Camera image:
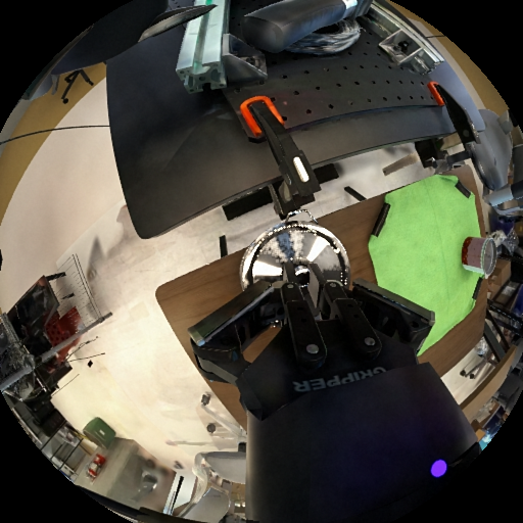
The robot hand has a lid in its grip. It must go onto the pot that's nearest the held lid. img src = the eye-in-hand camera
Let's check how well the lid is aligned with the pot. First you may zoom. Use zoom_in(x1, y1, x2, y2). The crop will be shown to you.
zoom_in(200, 150, 410, 360)
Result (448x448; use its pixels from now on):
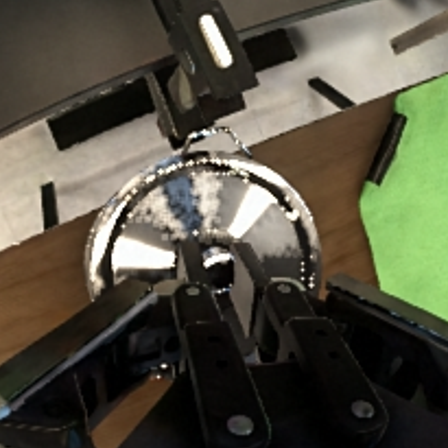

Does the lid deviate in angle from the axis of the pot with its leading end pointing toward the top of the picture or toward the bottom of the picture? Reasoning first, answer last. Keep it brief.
Leading end at [211, 269]
10 mm back along its center line: [215, 270]
If it were straight, that would be at [215, 275]
The difference has a component of 4.6 px toward the top of the picture
At about 2.51 px/mm, that's 4.6 / 2.51 = 1.8 mm
Its rear end leans asin(1.8 / 10) = 10° that way, so its leading end points toward the bottom of the picture
Answer: Down

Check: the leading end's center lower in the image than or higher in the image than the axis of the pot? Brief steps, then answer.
Leading end at [211, 269], pot at [182, 265]
Gap along the axis ≈ 41.1 mm
Pushed straight on, it lands at [197, 251]
Its miss has a component of 14.7 px toward the top of the picture
Scale that way ≈ 1.94 px/mm
Offset = 14.7 / 1.94 = 7.6 mm
Answer: Higher
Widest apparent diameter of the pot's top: 192 px
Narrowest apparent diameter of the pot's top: 186 px
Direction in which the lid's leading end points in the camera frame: [0.01, 0.03, 1.00]
